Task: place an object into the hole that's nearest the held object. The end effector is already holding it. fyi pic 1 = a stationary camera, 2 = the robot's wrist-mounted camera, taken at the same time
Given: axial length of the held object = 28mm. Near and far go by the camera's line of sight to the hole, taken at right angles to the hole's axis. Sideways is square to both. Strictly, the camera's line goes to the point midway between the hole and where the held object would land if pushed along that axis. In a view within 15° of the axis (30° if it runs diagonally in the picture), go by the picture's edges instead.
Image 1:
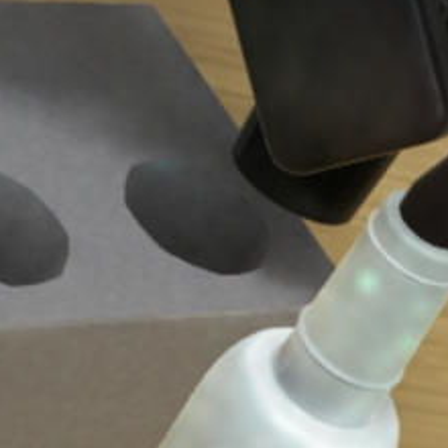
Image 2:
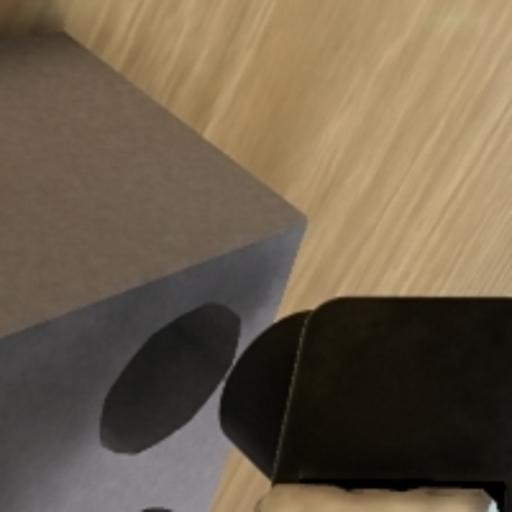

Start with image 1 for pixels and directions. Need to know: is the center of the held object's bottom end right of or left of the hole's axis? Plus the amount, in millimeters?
Right, 7.0 mm
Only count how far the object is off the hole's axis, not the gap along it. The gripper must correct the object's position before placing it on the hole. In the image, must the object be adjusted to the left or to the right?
To the left
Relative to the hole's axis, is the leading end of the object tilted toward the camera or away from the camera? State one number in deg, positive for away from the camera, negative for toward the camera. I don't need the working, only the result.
-10
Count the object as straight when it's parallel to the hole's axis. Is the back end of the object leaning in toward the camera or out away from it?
away
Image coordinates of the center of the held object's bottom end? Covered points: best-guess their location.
x=290, y=183
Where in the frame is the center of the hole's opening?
x=197, y=216
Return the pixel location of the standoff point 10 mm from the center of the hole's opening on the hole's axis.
x=236, y=154
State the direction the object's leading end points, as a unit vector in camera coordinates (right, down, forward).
[-0.48, 0.81, 0.35]
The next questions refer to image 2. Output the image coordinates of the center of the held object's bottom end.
x=281, y=378
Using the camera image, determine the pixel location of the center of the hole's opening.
x=172, y=380
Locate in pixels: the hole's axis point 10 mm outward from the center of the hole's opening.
x=240, y=438
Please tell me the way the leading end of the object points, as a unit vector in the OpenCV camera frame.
[-0.70, -0.49, 0.52]
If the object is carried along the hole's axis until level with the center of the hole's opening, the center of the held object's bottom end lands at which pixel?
x=216, y=324
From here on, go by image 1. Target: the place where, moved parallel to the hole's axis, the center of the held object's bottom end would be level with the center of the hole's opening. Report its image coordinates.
x=253, y=241
